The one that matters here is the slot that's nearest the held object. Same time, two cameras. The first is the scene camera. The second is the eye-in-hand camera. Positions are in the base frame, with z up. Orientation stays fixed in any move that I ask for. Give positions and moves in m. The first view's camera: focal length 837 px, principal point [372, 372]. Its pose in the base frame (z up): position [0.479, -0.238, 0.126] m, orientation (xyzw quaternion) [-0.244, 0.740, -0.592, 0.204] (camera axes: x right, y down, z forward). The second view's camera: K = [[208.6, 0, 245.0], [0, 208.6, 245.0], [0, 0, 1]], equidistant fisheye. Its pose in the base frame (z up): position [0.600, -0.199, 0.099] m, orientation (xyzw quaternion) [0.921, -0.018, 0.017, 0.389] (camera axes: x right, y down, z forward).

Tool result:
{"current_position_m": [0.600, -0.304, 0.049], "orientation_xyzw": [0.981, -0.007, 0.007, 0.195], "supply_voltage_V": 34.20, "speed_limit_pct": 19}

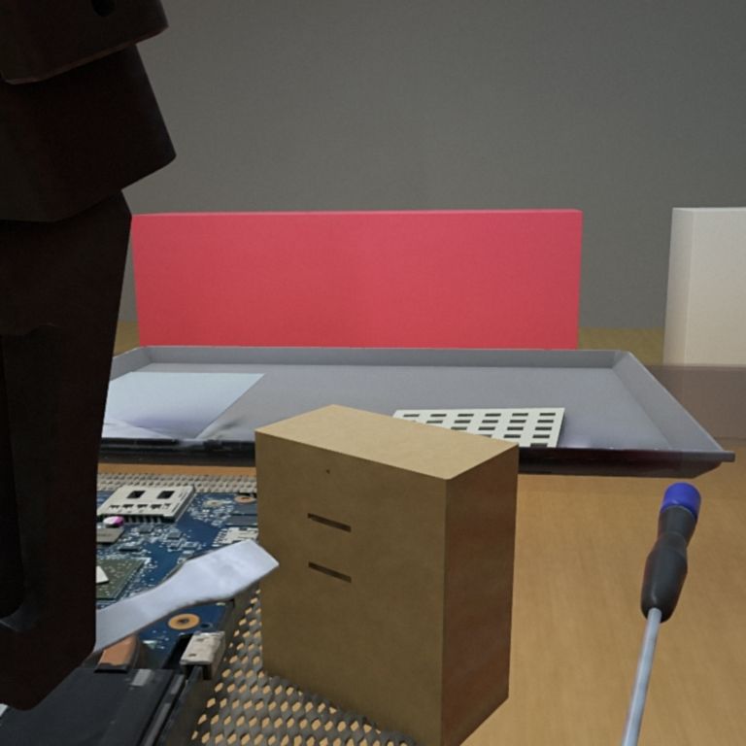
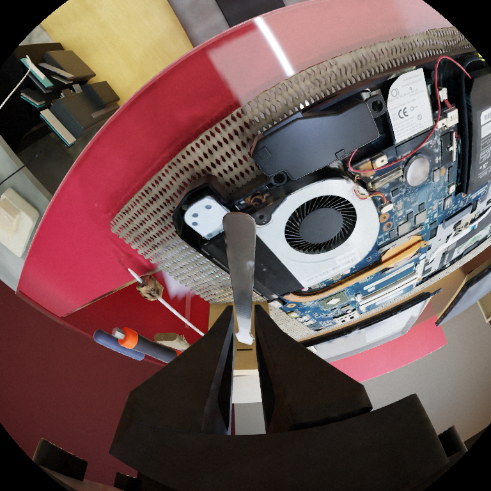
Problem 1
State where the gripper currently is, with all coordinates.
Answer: [0.600, -0.304, 0.049]
